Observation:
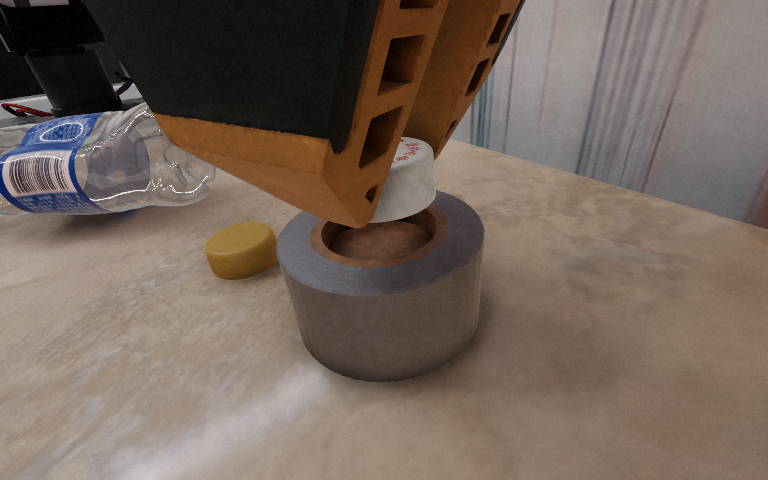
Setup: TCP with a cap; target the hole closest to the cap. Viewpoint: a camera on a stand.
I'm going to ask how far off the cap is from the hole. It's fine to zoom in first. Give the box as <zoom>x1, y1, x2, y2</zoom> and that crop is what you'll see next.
<zoom>300, 110, 520, 330</zoom>
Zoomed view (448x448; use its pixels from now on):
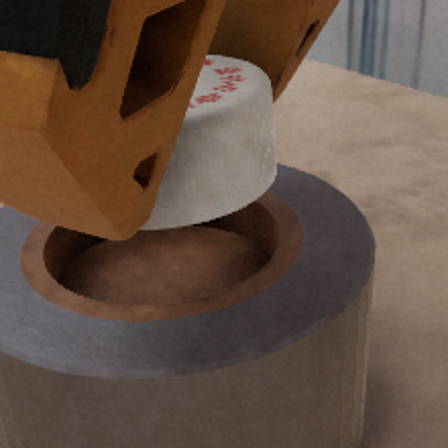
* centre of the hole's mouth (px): (160, 236)
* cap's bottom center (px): (164, 177)
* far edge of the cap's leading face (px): (159, 137)
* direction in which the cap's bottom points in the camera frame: [0.11, 0.85, 0.51]
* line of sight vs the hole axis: 60.3 deg
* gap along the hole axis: 9.7 mm
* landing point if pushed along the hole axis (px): (170, 238)
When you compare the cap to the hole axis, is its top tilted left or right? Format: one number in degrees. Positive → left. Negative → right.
1.0
